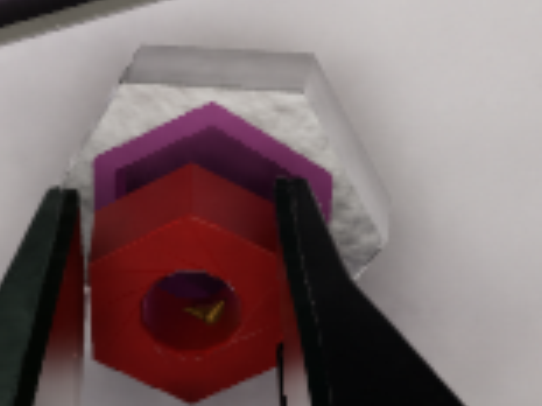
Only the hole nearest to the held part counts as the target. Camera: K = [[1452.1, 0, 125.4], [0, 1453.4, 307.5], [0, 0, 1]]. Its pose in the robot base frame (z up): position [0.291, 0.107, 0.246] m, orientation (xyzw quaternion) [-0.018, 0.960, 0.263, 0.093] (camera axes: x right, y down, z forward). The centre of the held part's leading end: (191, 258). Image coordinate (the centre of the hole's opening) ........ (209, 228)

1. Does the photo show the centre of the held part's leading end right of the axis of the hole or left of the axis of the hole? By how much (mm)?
1.2 mm left

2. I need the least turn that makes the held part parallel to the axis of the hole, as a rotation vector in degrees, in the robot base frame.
[4, 8, 0]
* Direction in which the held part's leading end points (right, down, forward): [0.04, -0.57, 0.82]
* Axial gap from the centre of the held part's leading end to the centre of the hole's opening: 5.5 mm

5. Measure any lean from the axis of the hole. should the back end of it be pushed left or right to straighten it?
left
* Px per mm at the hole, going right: 6.8

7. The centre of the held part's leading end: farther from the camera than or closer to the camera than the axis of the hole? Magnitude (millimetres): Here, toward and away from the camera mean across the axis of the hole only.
2.7 mm farther

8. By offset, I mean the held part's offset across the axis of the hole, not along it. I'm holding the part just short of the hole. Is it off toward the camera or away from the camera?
It's off away from the camera.

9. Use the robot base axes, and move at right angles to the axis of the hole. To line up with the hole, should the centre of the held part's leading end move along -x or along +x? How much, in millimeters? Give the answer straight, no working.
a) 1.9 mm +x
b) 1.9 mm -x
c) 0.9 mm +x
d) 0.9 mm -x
b
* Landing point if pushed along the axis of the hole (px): (197, 241)
